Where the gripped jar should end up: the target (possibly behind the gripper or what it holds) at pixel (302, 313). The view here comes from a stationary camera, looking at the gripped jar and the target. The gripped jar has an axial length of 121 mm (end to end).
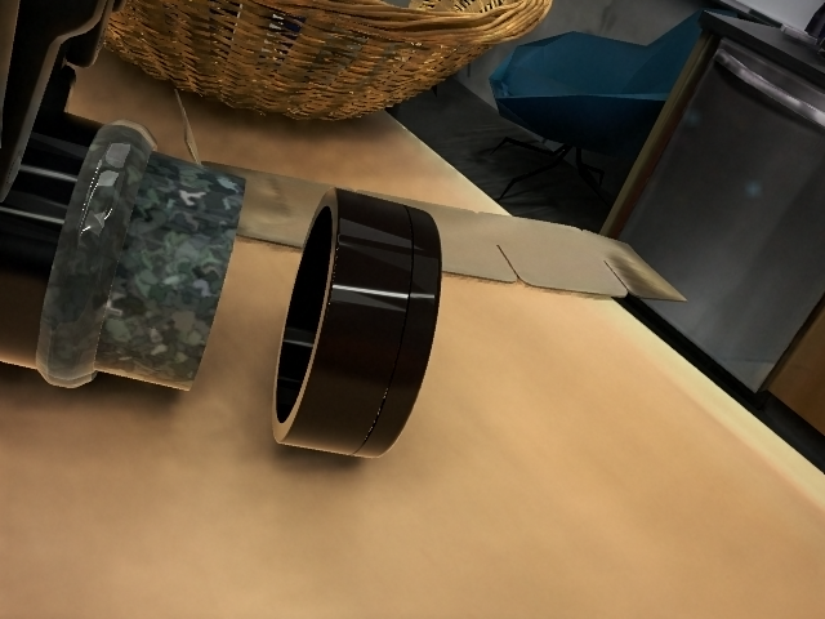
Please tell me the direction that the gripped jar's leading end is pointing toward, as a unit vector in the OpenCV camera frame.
[0.93, 0.25, 0.28]

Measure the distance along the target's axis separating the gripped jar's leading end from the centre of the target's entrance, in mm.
16.9

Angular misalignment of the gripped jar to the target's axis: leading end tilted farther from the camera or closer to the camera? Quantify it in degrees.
1° farther

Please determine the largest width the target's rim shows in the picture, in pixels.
221

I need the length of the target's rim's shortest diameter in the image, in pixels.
32

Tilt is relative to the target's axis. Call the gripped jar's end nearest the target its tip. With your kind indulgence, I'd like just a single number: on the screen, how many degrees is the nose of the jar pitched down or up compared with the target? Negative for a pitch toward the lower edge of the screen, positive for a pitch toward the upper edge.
-3°

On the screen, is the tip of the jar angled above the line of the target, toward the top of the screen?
No

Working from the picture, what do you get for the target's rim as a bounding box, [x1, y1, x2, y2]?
[276, 205, 331, 422]

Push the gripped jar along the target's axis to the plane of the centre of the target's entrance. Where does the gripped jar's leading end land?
(303,302)

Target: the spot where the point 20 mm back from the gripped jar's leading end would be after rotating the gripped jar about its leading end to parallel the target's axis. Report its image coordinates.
(106,260)

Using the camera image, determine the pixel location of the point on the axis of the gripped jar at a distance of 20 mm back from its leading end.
(107,255)

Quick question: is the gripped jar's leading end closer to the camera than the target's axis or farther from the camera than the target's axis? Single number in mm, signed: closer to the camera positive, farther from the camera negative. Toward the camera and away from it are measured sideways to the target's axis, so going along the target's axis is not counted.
-1.8

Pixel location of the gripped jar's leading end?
(215,283)

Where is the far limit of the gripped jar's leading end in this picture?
(210,283)
